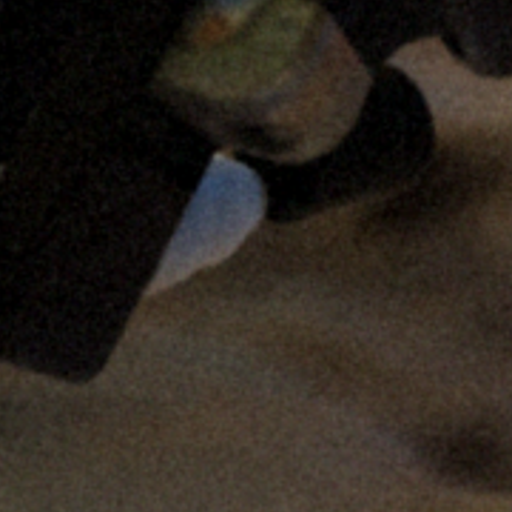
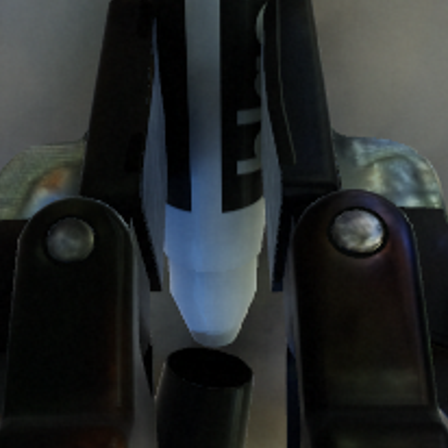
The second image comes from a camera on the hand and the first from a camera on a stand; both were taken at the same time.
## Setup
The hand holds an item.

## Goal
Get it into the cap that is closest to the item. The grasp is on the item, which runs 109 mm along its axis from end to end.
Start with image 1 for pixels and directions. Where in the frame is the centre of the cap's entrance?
(273,166)
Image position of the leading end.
(241,196)
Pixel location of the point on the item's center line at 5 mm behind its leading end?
(220,201)
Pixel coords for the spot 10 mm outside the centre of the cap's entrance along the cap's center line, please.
(217,187)
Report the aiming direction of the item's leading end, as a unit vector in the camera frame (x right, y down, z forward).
[0.68, -0.10, 0.72]
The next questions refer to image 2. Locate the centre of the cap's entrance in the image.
(209,367)
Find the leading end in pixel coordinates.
(214,332)
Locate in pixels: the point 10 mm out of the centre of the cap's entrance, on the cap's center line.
(219,315)
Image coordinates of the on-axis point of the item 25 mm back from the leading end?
(211,207)
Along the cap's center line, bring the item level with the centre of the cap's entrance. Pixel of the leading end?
(209,360)
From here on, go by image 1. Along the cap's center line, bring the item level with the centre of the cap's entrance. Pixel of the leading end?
(271,185)
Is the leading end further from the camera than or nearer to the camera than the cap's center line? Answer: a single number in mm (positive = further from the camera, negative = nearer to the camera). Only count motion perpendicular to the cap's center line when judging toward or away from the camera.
1.6
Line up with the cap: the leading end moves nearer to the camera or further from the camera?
Nearer
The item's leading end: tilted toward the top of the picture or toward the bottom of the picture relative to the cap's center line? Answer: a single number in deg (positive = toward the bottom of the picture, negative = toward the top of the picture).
4
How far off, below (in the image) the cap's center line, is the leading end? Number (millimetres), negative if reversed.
2.2
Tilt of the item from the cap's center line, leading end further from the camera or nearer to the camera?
Further
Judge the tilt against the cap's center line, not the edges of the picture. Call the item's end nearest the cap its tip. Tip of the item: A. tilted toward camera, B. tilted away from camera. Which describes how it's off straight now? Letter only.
B
